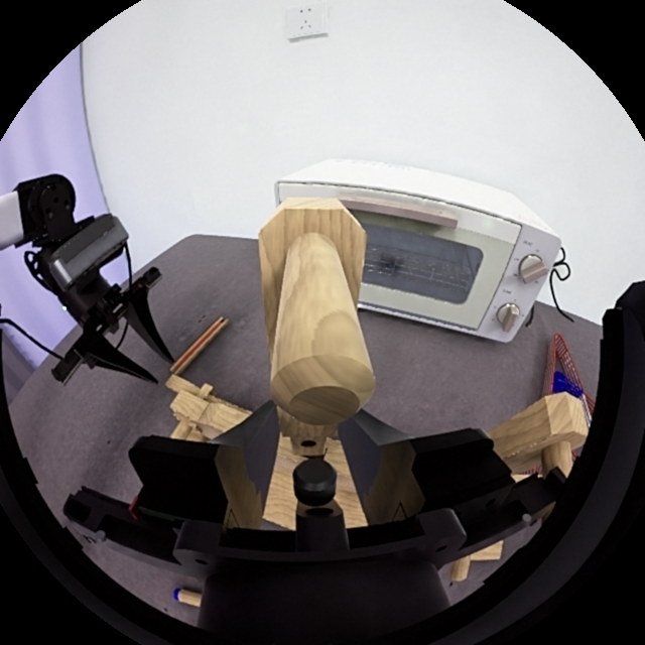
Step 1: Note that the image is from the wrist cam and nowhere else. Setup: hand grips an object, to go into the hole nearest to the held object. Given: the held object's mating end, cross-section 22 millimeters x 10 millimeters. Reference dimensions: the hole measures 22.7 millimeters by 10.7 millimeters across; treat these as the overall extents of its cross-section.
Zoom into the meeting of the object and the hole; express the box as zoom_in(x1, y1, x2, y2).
zoom_in(250, 380, 370, 500)
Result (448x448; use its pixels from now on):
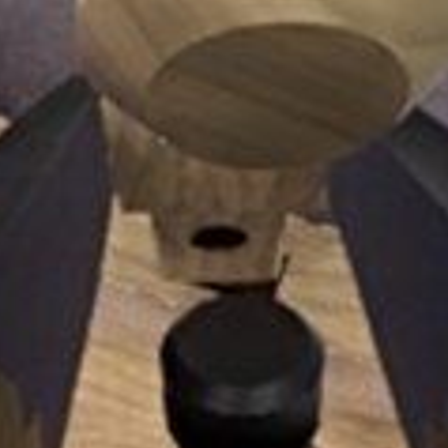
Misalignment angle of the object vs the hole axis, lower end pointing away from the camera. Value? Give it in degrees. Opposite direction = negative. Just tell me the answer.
-7
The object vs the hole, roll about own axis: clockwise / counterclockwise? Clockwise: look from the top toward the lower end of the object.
Counterclockwise
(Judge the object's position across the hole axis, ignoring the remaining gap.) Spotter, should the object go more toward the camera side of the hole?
No
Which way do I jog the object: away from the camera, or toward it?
away
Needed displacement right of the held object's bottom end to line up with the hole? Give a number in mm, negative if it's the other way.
1
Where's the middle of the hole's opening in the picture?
[222, 264]
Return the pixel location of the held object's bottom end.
[218, 259]
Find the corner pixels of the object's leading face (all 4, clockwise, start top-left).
[158, 236], [276, 234], [279, 281], [157, 284]
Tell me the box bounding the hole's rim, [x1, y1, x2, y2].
[156, 222, 287, 308]
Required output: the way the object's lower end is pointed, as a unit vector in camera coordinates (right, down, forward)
[-0.05, 0.80, 0.60]
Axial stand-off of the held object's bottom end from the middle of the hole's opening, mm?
Can't tell exactly at this size: probably 0 to 16 mm. A closer look would help.
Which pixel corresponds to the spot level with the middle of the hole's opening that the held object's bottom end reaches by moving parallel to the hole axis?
[221, 277]
